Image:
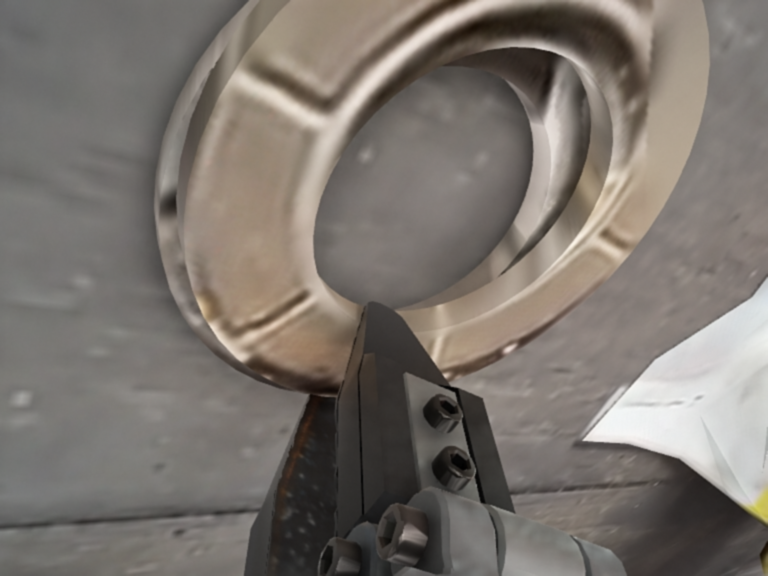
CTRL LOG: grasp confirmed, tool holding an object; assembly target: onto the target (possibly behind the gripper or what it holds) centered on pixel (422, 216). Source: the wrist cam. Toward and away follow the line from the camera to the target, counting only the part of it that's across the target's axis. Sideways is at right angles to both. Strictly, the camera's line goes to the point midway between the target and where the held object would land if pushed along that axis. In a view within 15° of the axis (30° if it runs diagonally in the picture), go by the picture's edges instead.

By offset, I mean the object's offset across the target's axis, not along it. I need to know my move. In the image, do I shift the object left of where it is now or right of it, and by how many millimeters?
Left of it, 7.7 mm
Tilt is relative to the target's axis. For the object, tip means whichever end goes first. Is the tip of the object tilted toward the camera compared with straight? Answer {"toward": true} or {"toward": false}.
{"toward": true}
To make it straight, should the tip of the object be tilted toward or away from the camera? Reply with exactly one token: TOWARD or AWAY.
AWAY
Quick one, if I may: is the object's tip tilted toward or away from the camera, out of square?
Toward
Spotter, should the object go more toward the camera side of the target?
No
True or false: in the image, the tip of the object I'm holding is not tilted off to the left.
True
